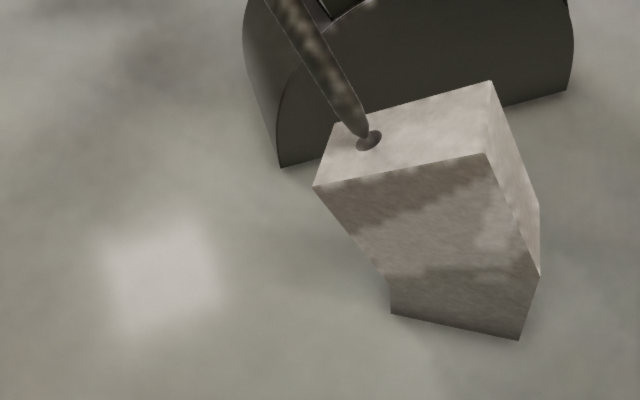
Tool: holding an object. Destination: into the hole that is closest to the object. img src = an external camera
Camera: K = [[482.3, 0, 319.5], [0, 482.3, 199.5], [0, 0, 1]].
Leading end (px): (366, 137)
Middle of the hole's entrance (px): (368, 140)
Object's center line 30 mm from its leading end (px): (315, 53)
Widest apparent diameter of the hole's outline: 29 px
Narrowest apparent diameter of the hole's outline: 16 px
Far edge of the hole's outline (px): (364, 133)
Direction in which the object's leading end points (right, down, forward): [0.50, 0.67, 0.55]
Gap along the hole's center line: 1 mm
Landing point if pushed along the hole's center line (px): (368, 140)
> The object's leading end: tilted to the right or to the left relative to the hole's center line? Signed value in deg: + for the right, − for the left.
-1
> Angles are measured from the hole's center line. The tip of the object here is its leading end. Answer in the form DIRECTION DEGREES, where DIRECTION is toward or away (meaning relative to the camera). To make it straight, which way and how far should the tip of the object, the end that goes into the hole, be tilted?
away 3
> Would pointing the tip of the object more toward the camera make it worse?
Yes
